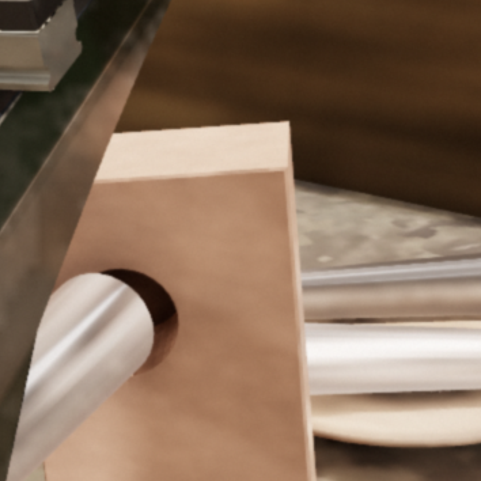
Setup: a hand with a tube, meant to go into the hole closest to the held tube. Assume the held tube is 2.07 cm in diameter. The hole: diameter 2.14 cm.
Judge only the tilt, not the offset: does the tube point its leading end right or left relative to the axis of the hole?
right
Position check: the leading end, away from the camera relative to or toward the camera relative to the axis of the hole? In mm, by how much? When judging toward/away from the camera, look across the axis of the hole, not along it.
0.5 mm toward
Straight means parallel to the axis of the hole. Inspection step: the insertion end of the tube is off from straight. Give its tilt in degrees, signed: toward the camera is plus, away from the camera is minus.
7°
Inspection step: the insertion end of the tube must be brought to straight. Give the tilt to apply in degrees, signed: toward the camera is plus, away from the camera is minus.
-7°
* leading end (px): (101, 325)
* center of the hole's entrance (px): (121, 323)
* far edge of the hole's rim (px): (104, 373)
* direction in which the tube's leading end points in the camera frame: [0.27, -0.30, 0.92]
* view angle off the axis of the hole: 22°
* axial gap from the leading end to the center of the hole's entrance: 5.2 mm
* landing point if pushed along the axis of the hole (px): (105, 315)
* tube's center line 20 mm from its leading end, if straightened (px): (86, 367)
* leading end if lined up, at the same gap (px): (118, 333)
